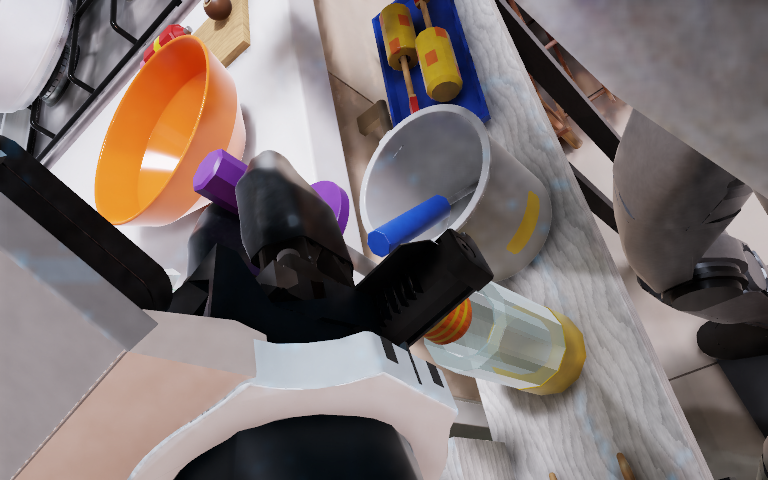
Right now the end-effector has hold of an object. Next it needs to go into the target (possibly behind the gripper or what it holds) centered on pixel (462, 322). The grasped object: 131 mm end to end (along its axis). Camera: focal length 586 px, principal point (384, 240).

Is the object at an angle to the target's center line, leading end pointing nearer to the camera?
Yes
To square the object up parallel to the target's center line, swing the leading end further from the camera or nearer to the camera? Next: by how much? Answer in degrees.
8 deg further
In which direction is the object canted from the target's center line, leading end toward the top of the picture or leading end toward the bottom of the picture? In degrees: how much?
8 deg down
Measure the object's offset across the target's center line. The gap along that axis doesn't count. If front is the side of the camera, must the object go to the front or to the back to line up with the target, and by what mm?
To the back, 4.5 mm.
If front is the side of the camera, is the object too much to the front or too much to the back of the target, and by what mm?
Too much to the front, 4.5 mm.
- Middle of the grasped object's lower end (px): (453, 320)
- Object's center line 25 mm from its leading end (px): (417, 298)
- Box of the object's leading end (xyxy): [433, 297, 474, 344]
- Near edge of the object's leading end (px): (471, 326)
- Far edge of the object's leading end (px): (436, 314)
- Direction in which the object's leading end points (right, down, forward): [0.68, 0.45, 0.58]
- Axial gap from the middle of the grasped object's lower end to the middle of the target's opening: 13.5 mm
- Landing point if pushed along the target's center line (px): (469, 326)
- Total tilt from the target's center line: 11 deg
